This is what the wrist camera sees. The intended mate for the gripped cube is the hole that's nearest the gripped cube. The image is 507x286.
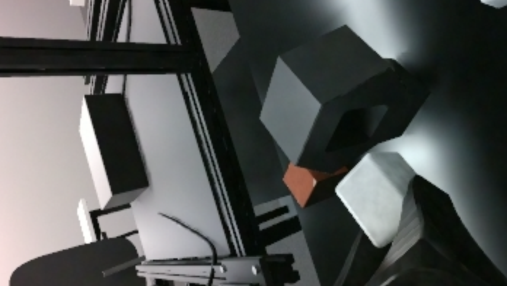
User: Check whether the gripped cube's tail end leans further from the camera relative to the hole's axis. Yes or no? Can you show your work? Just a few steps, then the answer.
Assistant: If it were straight, the gripped cube would be seen about 70° from end-on
It's seen about 73° from end-on
Its tail end leans 73 - 70 = 3° further from the camera, so its leading end points nearer to the camera
So: yes
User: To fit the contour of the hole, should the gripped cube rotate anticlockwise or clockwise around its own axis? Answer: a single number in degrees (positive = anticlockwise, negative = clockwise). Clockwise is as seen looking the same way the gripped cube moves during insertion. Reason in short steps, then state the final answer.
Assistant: Across its leading end, its midline runs from [349, 185] to [383, 150]
Matched to the hole, that would run from [354, 183] to [379, 151]
So it's rolled about 18° clockwise
So: 18
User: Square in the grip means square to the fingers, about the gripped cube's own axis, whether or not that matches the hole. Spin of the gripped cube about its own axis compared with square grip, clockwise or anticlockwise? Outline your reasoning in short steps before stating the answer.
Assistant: Across its leading end, its midline runs from [349, 185] to [383, 150]
Square in the fingers, that would run from [352, 184] to [381, 150]
So it's rolled about 9° clockwise
So: clockwise
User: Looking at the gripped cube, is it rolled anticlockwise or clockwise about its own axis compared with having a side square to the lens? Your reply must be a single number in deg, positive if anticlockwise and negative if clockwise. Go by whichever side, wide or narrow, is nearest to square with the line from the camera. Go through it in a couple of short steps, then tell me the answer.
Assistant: Across its leading end, its midline runs from [349, 185] to [383, 150]
Square to the camera, that would run from [345, 184] to [386, 151]
So it's rolled about 24° anticlockwise
So: 24
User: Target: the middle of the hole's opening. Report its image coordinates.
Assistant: [358, 128]
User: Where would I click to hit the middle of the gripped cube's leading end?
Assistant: [366, 168]
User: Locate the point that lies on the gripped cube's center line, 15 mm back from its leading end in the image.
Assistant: [385, 191]
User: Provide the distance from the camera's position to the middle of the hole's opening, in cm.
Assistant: 16.4 cm
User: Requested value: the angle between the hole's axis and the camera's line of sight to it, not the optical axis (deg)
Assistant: 64
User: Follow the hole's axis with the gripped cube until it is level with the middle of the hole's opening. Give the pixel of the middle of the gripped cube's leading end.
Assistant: [343, 140]
